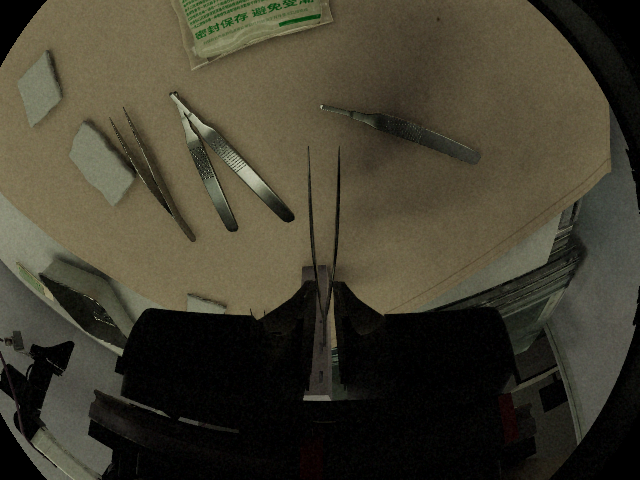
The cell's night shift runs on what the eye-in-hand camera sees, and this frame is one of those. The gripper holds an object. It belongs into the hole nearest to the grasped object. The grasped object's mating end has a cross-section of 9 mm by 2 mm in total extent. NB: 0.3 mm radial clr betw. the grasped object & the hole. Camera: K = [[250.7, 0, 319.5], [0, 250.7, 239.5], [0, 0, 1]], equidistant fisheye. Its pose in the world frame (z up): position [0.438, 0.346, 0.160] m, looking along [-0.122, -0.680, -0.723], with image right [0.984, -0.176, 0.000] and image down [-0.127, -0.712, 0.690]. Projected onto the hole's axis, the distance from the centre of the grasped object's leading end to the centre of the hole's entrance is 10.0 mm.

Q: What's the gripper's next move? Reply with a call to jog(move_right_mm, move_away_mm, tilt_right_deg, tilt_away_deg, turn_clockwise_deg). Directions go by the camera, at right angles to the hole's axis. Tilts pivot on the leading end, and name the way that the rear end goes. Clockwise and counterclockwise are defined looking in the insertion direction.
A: jog(-3.0, 2.5, -9, -8, 1)

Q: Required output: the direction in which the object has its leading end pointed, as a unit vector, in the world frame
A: [-0.16, -0.97, 0.17]

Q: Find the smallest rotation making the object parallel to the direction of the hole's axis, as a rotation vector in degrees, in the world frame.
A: [10, -1, 6]

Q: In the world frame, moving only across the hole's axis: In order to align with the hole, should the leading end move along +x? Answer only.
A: no

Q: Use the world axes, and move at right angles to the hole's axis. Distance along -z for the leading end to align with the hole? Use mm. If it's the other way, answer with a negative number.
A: +1.6

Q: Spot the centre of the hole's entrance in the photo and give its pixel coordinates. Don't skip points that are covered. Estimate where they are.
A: (321, 348)

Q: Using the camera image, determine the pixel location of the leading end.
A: (324, 345)

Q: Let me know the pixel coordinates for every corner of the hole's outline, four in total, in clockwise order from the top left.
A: (319, 342), (322, 342), (322, 353), (319, 353)

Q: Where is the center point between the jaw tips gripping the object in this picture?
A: (324, 278)

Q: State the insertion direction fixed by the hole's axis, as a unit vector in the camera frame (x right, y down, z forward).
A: [0.12, 0.72, 0.69]

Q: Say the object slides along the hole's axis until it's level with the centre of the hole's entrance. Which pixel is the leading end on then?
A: (325, 349)
